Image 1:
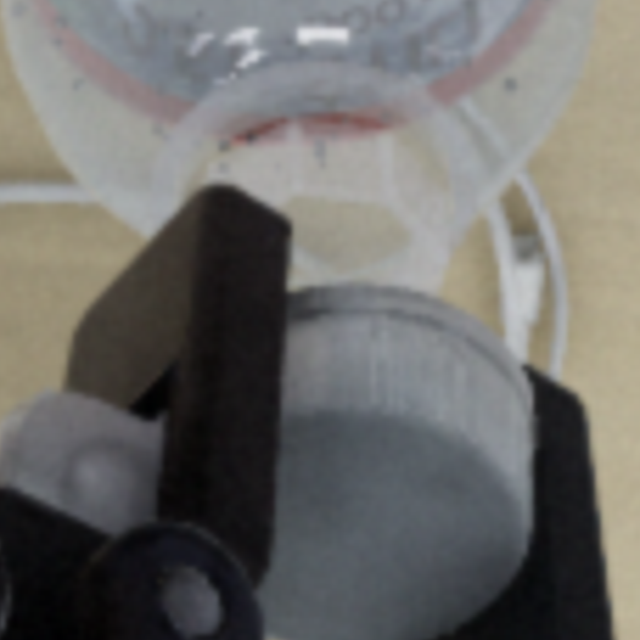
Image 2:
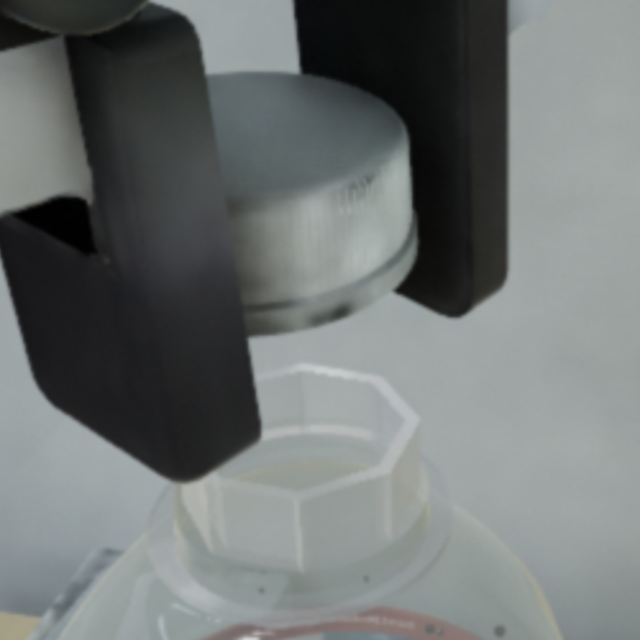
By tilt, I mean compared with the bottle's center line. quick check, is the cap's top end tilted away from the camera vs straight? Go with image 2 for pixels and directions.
no
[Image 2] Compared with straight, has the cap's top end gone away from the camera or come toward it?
Toward
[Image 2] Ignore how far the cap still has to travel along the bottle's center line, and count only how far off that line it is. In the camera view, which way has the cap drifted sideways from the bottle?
To the left
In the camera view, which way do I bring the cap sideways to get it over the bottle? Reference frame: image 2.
To the right
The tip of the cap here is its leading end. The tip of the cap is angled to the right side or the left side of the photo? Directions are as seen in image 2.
It is angled to the right side.
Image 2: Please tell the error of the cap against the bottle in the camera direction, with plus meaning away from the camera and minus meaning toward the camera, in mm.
+3 mm
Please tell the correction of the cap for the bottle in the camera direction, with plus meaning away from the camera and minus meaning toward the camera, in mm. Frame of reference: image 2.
-3 mm
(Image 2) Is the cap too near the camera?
No
